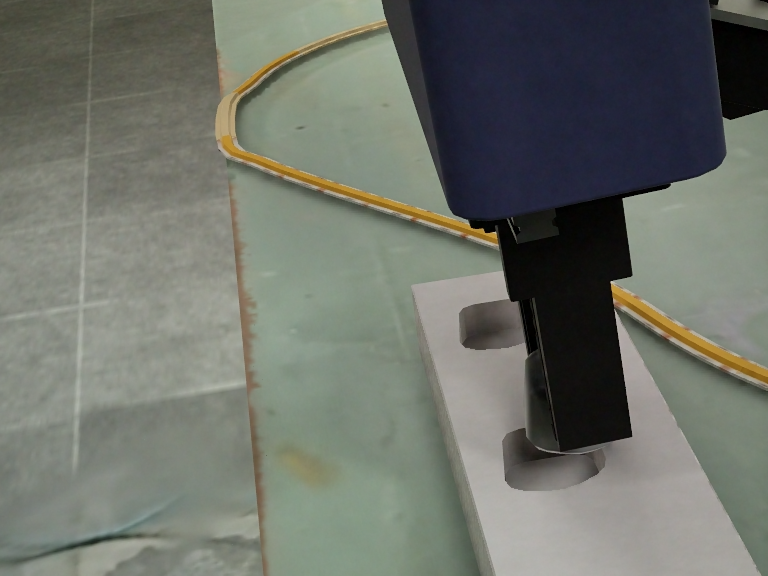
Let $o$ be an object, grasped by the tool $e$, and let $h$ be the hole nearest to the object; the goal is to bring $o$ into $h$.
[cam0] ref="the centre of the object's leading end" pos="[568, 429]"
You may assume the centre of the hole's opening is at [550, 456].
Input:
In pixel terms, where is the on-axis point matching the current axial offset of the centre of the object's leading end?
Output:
[548, 438]
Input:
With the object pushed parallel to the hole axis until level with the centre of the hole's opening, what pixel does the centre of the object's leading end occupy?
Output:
[570, 446]
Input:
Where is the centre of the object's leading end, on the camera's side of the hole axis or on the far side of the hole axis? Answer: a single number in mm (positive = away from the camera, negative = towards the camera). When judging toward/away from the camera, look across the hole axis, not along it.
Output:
3.4
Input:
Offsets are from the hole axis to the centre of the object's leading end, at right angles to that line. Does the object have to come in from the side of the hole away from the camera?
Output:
Yes
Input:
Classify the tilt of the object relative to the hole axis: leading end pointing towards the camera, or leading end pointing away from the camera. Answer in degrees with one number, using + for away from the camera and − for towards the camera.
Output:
-2
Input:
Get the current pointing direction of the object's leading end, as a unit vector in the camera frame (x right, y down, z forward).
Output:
[-0.02, 0.92, 0.40]
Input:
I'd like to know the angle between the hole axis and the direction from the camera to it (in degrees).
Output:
59°
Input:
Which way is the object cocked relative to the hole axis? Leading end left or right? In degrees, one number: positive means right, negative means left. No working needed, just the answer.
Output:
-8
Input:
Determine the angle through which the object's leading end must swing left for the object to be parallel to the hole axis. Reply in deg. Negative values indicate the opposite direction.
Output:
-8
